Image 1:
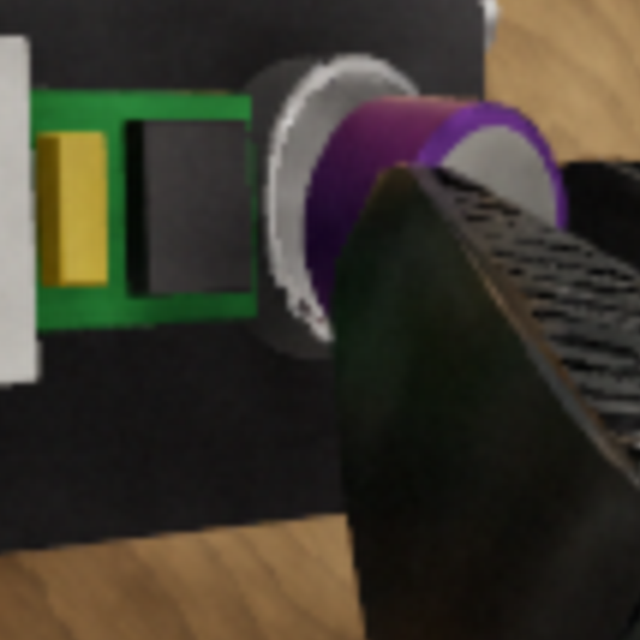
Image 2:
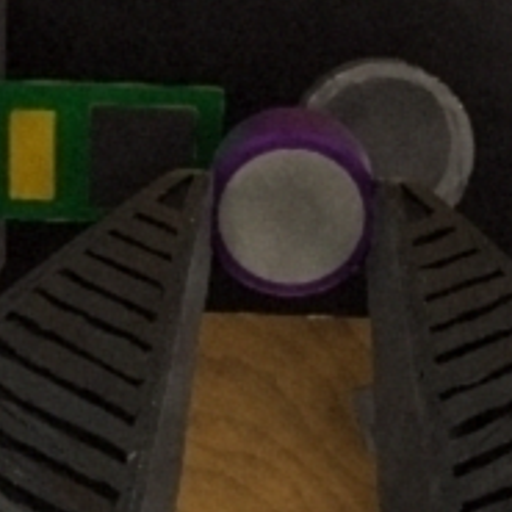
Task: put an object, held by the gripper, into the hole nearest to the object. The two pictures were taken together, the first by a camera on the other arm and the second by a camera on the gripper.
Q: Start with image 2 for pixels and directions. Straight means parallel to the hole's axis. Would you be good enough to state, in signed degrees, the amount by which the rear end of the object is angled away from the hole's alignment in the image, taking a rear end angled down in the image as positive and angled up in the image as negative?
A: +6°
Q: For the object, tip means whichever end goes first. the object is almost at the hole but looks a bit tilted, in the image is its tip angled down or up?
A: its tip is angled up.
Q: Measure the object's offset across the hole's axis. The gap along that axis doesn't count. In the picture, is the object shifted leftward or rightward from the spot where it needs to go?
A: It's shifted leftward.
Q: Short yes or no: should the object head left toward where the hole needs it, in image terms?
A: No
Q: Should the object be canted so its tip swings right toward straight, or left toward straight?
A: Left
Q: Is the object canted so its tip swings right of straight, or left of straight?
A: Right
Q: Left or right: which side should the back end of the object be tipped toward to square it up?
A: Right
